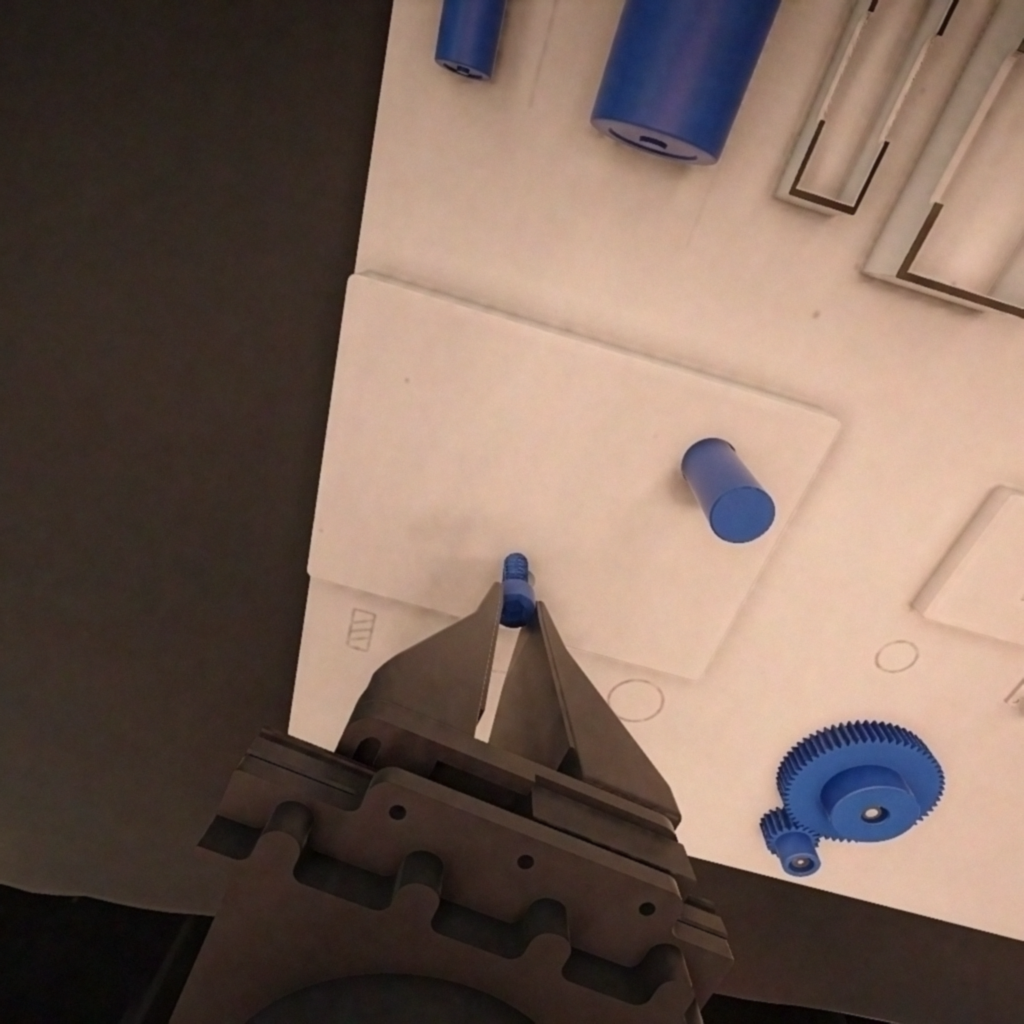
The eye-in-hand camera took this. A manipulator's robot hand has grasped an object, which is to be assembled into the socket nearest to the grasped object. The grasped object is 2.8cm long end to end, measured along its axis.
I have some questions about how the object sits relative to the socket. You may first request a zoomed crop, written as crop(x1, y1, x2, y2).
crop(480, 500, 600, 620)
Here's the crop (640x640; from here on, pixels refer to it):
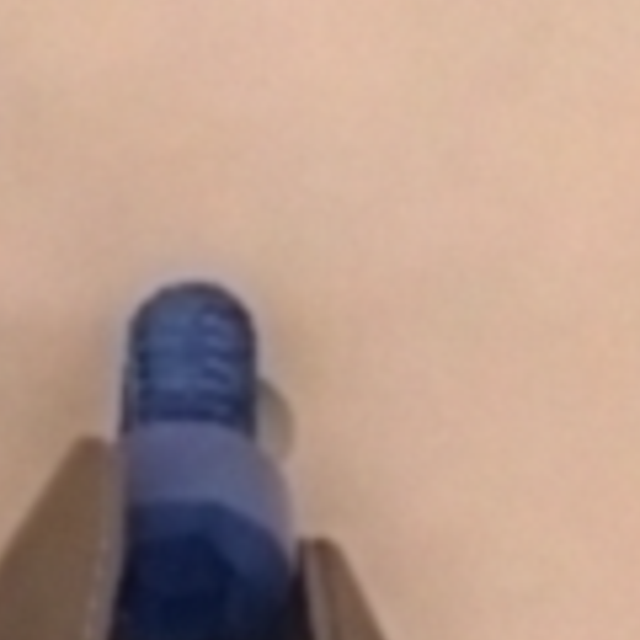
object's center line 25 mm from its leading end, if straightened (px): (164, 564)
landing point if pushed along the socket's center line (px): (195, 321)
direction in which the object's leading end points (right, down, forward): [0.03, -0.42, 0.90]

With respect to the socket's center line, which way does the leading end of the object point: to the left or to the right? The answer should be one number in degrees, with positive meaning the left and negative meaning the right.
2.4

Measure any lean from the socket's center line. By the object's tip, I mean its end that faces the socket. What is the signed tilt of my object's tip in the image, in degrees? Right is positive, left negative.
-2.4°
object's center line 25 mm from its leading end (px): (183, 560)

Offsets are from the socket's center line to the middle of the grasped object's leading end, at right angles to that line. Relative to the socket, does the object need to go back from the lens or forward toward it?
Back from the lens, 8 mm.

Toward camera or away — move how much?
8 mm away from the camera.
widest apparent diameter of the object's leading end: 130 px
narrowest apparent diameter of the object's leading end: 112 px
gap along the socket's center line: 2 mm
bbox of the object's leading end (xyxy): [128, 281, 257, 393]
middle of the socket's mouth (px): (225, 430)
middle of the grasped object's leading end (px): (193, 338)
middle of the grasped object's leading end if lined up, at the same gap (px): (223, 447)
